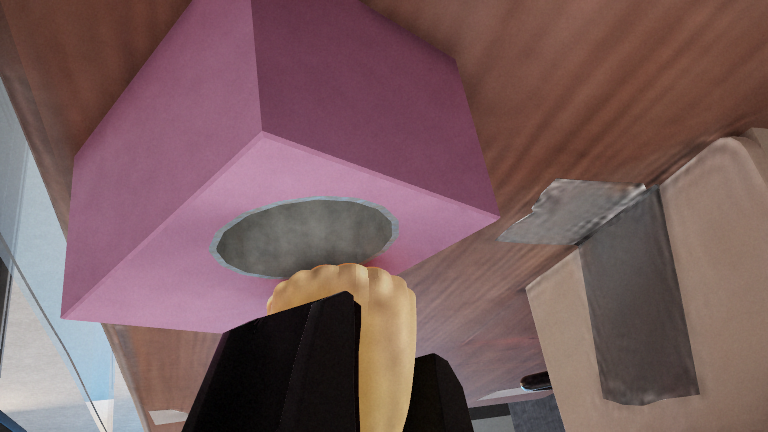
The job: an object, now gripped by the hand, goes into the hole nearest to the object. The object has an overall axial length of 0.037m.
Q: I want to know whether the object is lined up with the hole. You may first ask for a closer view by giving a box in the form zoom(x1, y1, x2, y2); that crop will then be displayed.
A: zoom(120, 12, 540, 432)
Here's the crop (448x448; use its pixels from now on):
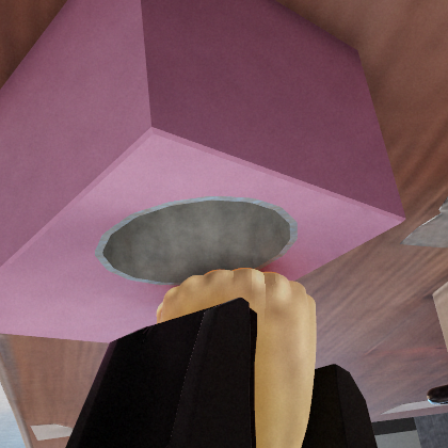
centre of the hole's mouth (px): (199, 246)
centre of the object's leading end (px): (237, 311)
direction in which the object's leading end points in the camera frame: [-0.06, -0.75, 0.66]
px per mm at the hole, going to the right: 5.7
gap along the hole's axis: 5.8 mm
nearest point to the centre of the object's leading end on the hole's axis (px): (203, 276)
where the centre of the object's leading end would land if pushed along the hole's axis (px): (233, 284)
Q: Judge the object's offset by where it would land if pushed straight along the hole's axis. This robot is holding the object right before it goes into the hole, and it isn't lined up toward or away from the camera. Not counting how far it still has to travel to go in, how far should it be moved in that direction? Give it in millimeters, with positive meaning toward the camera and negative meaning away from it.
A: +19.8 mm
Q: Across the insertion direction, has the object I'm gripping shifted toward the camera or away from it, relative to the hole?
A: It has shifted away from the camera.
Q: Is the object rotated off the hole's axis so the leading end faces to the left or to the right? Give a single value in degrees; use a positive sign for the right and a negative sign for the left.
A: 6
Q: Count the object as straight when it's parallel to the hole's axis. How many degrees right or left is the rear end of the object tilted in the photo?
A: 6° left.
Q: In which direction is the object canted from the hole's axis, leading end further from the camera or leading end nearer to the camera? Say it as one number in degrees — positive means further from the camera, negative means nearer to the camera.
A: 14
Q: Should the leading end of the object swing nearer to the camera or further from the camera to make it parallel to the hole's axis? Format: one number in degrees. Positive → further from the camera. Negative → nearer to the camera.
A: -14
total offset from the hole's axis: 20.5 mm
